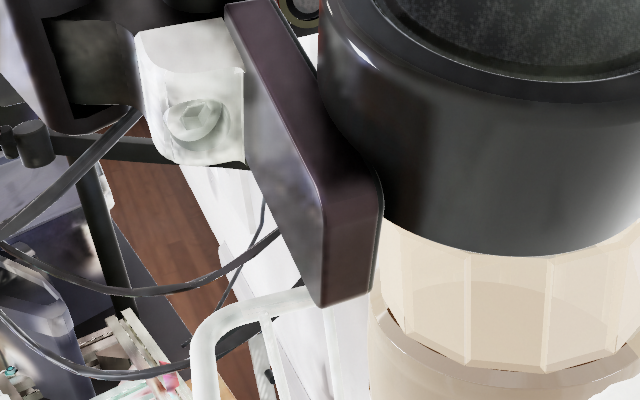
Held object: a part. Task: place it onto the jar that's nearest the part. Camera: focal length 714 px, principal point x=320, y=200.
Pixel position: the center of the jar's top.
x=511, y=185

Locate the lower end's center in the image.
x=486, y=121

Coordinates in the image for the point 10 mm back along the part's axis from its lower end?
x=503, y=58

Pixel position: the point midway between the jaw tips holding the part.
x=532, y=215

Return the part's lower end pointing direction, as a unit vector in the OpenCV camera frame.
[-0.03, 0.67, 0.75]

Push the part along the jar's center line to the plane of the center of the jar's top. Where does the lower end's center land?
x=485, y=195

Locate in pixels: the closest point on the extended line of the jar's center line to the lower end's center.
x=513, y=112

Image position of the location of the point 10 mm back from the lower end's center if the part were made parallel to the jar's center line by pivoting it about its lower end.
x=486, y=46

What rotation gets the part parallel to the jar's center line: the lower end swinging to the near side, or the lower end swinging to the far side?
near side

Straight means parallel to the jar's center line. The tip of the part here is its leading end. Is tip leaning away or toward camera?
away

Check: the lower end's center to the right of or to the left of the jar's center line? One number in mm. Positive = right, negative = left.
-3.4

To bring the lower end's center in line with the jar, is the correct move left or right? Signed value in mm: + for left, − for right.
-3.4

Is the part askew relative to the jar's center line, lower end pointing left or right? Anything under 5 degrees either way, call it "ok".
left

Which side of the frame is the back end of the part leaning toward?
Right

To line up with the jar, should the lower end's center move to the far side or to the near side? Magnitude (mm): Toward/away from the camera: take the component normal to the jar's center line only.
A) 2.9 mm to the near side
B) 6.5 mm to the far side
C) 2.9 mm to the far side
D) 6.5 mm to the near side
C

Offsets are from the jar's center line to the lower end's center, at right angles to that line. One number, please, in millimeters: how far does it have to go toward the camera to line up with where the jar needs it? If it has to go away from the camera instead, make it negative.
-2.9 mm
